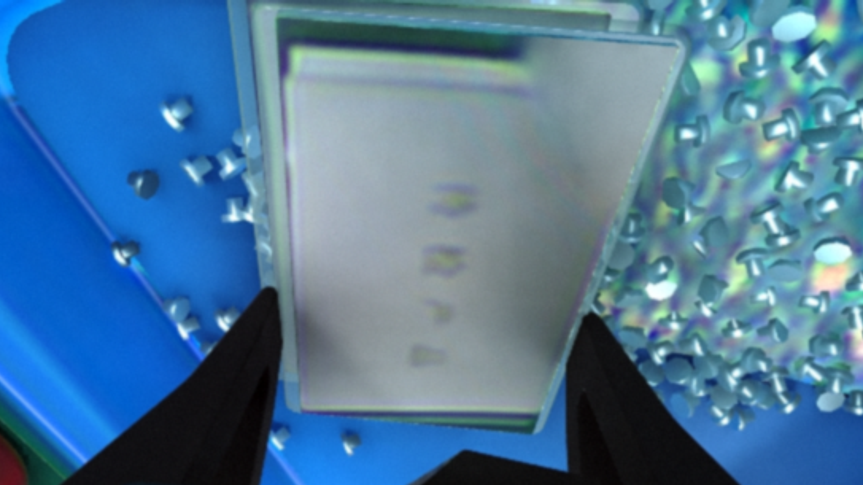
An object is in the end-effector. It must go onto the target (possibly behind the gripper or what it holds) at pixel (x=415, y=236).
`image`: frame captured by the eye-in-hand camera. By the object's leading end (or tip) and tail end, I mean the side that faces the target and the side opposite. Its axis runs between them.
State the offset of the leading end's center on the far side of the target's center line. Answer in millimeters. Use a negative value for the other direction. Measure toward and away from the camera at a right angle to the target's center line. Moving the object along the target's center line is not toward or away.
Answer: 0.3
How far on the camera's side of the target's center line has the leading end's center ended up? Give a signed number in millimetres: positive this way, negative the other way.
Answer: -0.3
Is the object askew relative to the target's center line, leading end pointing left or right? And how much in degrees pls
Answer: left, 1.1 degrees
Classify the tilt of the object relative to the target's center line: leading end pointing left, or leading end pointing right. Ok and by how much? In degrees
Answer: left, 1.1 degrees
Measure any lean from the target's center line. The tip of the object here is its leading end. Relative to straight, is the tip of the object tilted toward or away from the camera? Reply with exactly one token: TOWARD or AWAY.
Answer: TOWARD
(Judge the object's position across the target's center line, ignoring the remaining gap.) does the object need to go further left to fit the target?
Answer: yes
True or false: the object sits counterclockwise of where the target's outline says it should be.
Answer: False.
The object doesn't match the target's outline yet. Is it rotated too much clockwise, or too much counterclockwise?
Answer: It's rotated too much clockwise.
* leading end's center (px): x=434, y=268
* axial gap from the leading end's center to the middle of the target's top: 8.5 mm
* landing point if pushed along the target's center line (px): x=435, y=239
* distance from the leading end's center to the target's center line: 3.9 mm
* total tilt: 5.8 degrees
